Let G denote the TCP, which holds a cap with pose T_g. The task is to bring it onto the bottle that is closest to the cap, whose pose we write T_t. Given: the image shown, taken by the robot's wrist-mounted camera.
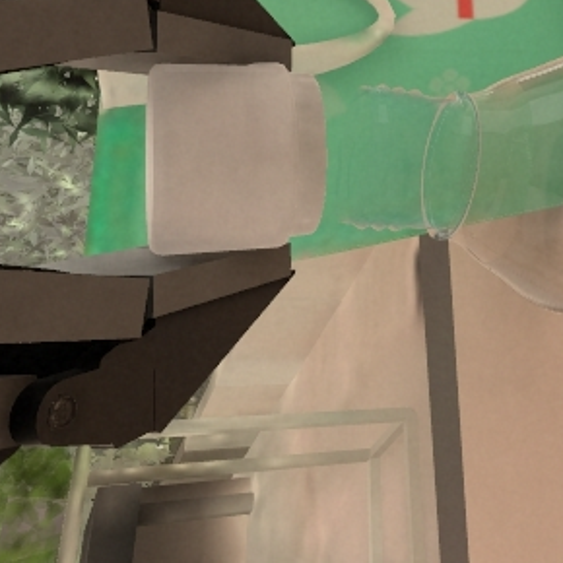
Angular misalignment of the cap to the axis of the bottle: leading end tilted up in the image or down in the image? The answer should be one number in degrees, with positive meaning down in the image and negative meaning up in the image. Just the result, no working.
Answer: -9

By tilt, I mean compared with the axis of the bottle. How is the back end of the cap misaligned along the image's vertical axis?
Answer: Tilted down

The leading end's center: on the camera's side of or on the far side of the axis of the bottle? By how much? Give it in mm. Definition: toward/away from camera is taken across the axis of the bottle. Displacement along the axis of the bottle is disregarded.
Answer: 2.7 mm to the far side

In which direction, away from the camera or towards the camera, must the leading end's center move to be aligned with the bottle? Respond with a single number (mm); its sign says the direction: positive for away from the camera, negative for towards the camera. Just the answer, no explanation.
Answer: -2.7

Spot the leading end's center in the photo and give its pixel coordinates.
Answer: (310, 153)

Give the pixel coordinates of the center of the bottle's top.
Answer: (363, 155)

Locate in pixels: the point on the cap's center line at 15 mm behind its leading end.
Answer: (215, 156)

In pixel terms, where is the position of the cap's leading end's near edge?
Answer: (327, 155)

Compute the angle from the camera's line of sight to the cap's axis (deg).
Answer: 79

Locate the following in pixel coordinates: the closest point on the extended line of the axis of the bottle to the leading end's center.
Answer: (313, 149)

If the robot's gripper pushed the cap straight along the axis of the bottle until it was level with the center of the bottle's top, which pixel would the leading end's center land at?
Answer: (359, 158)
